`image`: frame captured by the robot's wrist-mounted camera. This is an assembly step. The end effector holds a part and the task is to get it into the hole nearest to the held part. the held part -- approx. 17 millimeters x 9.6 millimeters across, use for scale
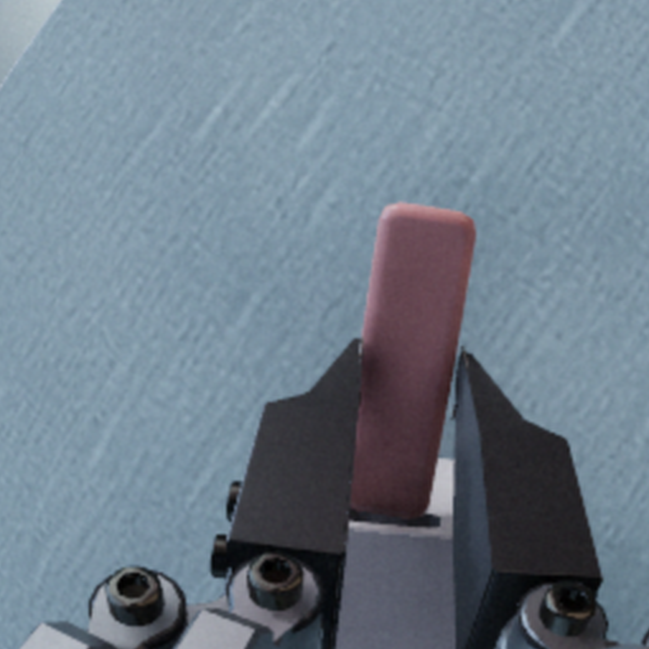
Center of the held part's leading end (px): (383, 508)
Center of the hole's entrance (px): (391, 517)
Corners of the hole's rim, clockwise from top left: (347, 506), (440, 514), (440, 529), (339, 520)
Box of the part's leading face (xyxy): [340, 491, 423, 524]
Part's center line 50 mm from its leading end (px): (424, 249)
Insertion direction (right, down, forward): [-0.07, 1.00, -0.03]
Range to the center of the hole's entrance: 13.8 cm
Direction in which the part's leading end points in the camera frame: [-0.15, 0.97, 0.18]
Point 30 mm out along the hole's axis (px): (403, 362)
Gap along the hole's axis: 1.6 mm
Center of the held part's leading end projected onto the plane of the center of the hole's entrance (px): (382, 516)
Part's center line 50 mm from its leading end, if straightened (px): (402, 248)
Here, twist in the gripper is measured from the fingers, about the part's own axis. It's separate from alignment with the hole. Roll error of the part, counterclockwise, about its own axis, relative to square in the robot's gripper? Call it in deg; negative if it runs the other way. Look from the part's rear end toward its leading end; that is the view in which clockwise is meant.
-5
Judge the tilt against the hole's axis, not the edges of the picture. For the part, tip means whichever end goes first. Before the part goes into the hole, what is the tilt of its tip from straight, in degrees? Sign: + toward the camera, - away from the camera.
-12°
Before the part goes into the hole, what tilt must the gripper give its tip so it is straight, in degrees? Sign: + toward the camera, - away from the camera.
+12°
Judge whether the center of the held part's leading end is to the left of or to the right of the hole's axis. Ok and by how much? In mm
Left, 1.8 mm
